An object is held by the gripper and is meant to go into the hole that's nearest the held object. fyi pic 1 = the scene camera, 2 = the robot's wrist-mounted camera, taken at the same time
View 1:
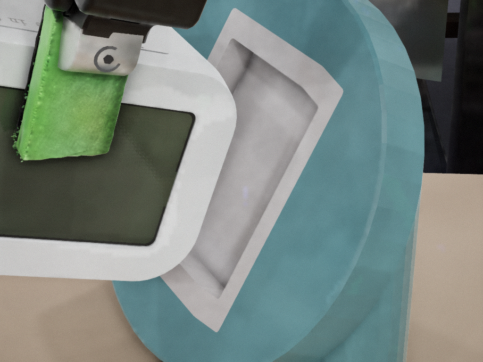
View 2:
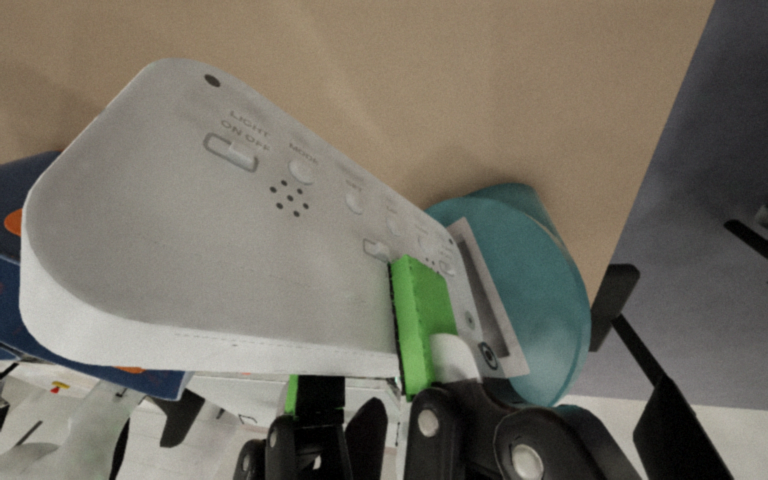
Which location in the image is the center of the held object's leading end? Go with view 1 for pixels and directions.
(189, 151)
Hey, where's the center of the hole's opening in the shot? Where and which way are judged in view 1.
(224, 166)
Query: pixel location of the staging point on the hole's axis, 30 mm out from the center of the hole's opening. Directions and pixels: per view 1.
(147, 147)
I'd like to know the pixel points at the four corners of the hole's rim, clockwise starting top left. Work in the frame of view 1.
(232, 35), (321, 101), (216, 304), (141, 222)
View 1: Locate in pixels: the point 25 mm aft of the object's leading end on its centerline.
(114, 142)
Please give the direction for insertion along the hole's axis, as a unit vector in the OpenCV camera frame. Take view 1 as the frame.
[0.74, 0.18, 0.65]
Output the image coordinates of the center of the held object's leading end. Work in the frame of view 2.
(435, 303)
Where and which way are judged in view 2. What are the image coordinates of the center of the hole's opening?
(447, 302)
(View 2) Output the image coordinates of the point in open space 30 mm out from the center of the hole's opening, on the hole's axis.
(413, 302)
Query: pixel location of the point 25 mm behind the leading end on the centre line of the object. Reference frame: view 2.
(406, 293)
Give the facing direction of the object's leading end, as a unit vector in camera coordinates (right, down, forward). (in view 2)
[0.69, 0.36, 0.63]
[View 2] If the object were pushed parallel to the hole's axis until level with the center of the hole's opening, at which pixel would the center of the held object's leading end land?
(450, 304)
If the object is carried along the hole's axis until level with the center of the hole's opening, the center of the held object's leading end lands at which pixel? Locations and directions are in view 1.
(223, 160)
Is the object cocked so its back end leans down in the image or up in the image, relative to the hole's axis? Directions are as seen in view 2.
Up
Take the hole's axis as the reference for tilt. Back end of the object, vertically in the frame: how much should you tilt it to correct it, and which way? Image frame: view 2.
11.1°, down
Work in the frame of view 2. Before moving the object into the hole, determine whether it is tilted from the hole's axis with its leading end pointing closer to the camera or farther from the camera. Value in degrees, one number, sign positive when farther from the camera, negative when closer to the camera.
3.5
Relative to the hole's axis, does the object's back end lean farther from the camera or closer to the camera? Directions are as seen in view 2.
Closer
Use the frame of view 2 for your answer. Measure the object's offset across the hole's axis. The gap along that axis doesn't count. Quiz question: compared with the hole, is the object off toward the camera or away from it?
Toward it
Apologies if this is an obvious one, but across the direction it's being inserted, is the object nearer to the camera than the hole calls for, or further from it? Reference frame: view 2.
nearer
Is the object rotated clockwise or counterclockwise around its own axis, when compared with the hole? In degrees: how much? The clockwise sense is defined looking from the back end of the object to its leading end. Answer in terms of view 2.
1.0° clockwise
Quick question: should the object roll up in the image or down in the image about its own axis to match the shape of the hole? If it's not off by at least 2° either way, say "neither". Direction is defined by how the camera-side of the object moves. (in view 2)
neither
